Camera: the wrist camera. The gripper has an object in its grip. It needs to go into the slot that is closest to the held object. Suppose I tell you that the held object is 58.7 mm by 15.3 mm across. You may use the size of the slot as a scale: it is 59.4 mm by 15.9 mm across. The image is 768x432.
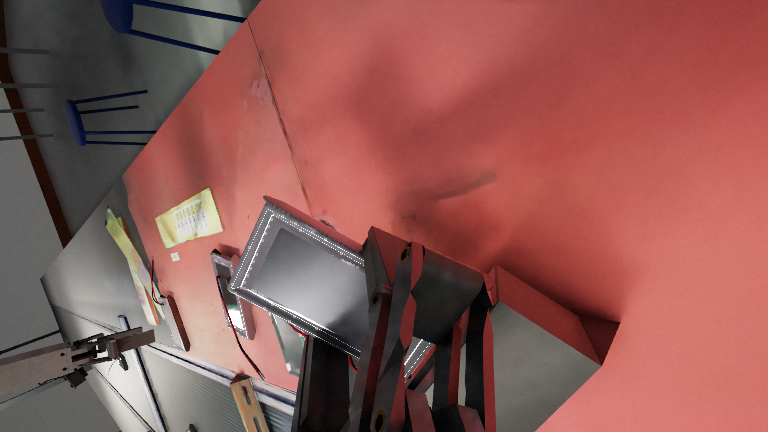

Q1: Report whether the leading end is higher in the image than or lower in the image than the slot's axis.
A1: Higher
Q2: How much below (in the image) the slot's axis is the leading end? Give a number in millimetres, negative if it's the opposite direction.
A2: -10
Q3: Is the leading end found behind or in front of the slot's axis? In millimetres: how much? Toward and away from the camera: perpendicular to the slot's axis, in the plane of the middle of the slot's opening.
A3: Hard to tell from this view: somewhere between 8 mm in front and 3 mm behind. A closer look or another angle would help.
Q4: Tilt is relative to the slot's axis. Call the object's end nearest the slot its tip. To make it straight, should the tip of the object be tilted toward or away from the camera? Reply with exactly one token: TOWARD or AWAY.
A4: TOWARD
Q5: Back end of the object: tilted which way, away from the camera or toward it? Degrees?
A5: Toward the camera, 8°
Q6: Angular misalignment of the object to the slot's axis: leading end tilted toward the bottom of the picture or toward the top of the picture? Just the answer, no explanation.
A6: Up
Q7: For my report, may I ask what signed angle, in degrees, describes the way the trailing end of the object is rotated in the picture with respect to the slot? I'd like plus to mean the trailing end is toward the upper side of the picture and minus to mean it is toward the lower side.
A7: -5°
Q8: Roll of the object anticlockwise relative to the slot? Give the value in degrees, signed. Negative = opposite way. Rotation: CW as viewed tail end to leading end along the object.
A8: 1
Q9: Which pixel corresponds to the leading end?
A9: (436, 344)
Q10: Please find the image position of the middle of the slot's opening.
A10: (430, 362)
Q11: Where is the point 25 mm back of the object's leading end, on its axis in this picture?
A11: (396, 322)
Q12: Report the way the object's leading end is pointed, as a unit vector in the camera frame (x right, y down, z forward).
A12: [0.87, 0.49, 0.06]
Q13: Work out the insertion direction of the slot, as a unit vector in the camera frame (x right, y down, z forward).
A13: [0.84, 0.54, -0.09]
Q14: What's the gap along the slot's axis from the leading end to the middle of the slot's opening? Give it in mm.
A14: 2 mm
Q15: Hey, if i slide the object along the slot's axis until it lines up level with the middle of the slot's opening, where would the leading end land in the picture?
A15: (439, 346)
